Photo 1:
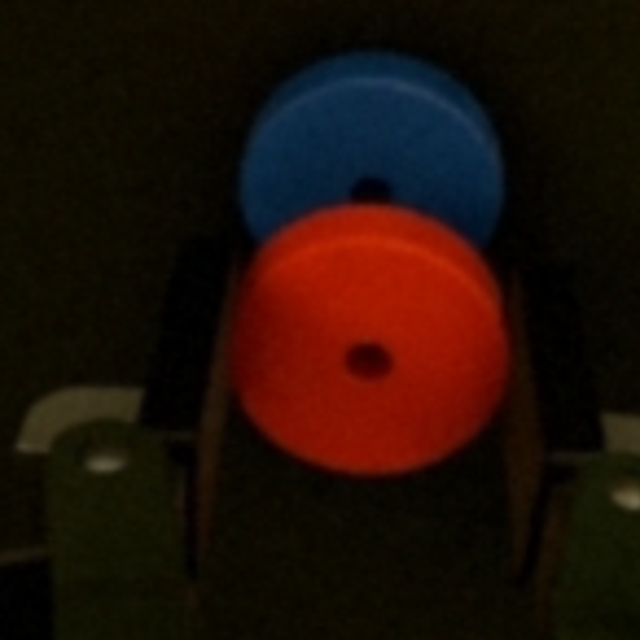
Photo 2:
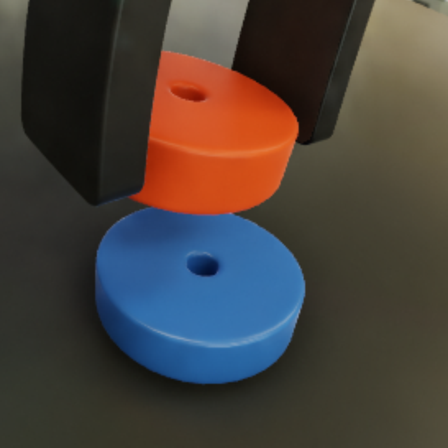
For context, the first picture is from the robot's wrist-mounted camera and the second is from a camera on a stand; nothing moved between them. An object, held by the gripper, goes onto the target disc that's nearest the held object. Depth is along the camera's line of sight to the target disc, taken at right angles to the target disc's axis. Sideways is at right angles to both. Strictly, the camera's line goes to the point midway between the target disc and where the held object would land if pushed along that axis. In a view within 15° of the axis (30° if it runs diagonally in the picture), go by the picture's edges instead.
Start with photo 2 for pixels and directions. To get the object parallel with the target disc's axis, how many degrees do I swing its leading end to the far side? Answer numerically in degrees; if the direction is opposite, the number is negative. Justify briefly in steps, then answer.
Leading end at (174, 150)
10 mm back along its center line: (187, 90)
If it were straight, that would be at (186, 90)
The difference has a component of 0.5 px to the near side
At about 2.39 px/mm, that's 0.5 / 2.39 = 0.2 mm
Its tail end leans asin(0.2 / 10) = 1° that way, so its leading end points to the far side
Answer: -1

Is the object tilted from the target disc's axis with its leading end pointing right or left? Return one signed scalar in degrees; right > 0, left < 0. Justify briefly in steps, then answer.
Leading end at (174, 150)
10 mm back along its center line: (187, 90)
If it were straight, that would be at (186, 90)
The difference has a component of 1.2 px right
At about 6.52 px/mm, that's 1.2 / 6.52 = 0.2 mm
Its tail end leans asin(0.2 / 10) = 1° that way, so its leading end points left
Answer: -1

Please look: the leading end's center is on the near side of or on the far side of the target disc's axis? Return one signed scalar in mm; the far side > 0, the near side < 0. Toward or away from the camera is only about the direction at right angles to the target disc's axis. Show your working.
Photo 2: leading end at (174, 150), target disc at (202, 262)
Photo 1: leading end at (369, 322), target disc at (371, 197)
Let g be the gap along the axis, d the offset away from photo 2's camera, and s the offset to the right in photo 2
s ≈ -7.5 mm
In photo 2 it looks 15.7 mm out along the axis: 0.78 g + 0.63 d + 0.04 s = 15.7
In photo 1 it looks 0.0 mm across the axis (right is positive): -0.76 d - 0.64 s = 0.0
Solving: g = 15.4 mm, d = 6.3 mm
Answer: +6.3

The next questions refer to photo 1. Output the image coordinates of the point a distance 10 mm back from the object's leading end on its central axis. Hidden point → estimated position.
(368, 365)

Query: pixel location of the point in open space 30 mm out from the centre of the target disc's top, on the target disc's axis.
(369, 321)

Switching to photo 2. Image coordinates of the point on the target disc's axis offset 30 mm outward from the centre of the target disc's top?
(240, 88)

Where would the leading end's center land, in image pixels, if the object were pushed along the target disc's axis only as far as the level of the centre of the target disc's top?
(162, 230)

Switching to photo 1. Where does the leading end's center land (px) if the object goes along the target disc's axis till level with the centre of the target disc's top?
(370, 259)
